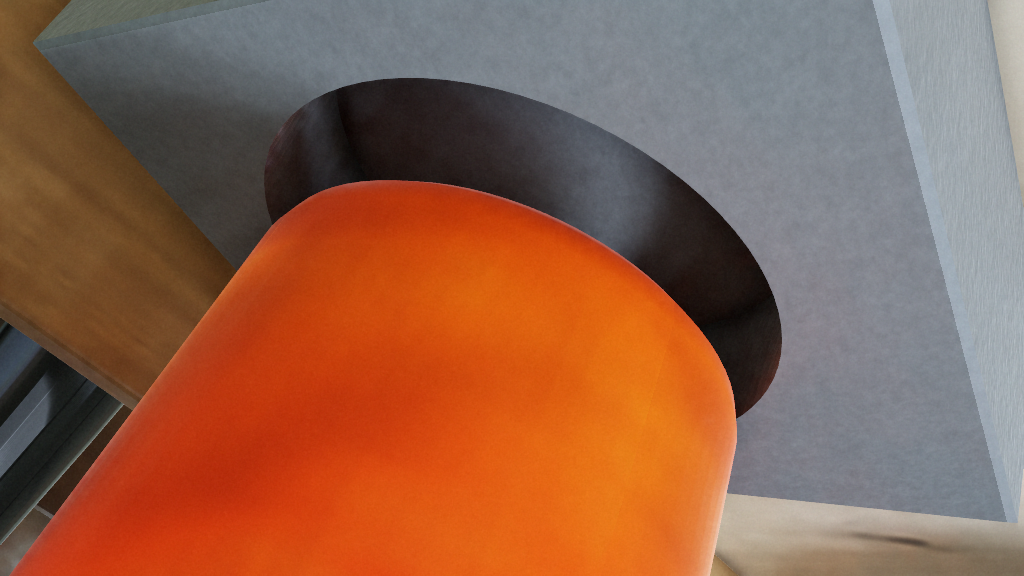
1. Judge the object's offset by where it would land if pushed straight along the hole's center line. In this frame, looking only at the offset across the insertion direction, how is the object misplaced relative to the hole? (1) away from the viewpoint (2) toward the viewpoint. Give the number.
1

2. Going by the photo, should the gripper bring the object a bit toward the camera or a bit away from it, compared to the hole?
A bit toward the camera, 7.4 mm.

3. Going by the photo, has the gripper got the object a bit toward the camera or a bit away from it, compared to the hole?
A bit away from the camera, 7.4 mm.
